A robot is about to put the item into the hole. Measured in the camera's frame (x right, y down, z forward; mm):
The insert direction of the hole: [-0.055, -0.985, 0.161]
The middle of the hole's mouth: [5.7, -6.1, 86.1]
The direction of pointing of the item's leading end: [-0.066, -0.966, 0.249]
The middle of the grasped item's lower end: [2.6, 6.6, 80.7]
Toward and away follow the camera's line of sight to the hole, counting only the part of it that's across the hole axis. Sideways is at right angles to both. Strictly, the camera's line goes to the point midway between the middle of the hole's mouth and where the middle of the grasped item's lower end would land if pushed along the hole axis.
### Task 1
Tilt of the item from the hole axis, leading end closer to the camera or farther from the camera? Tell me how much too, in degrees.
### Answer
5° farther
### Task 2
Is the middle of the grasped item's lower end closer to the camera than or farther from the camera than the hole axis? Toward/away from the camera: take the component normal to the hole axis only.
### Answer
closer
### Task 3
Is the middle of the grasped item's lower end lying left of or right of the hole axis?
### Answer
left
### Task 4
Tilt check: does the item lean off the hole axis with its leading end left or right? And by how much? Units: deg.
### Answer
1° left
